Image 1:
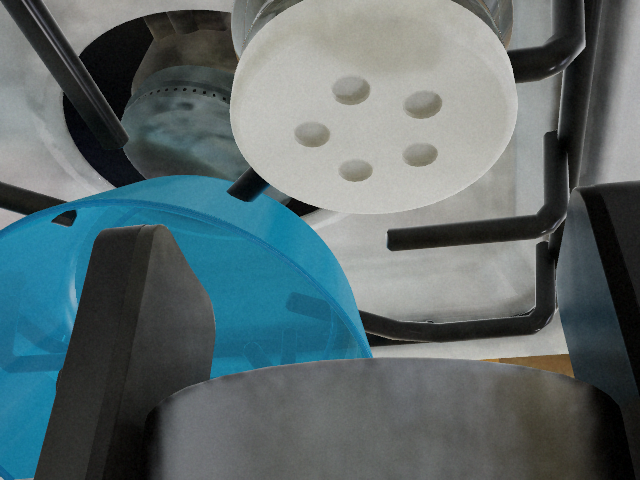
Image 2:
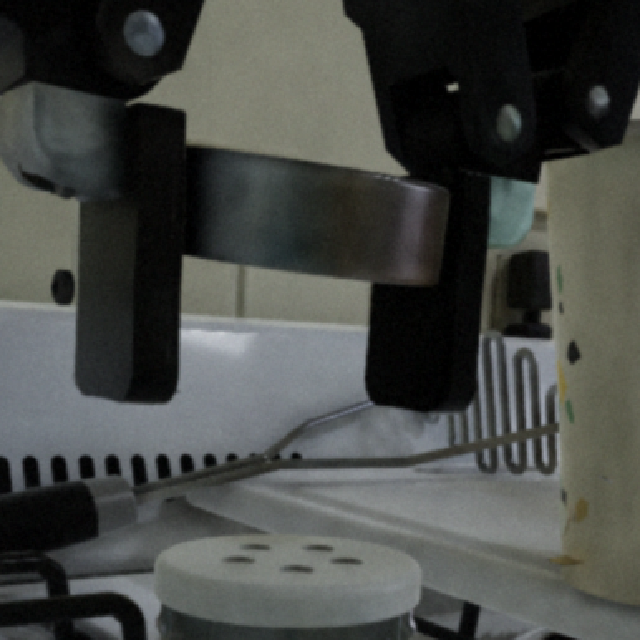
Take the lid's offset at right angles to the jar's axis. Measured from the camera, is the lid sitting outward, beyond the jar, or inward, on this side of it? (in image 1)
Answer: Inward
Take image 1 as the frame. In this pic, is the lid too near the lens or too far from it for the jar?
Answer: Too near
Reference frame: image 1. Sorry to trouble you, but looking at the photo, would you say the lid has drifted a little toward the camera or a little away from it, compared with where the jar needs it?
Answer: toward
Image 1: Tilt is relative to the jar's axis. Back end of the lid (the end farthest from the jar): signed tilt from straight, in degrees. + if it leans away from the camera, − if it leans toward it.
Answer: 7°
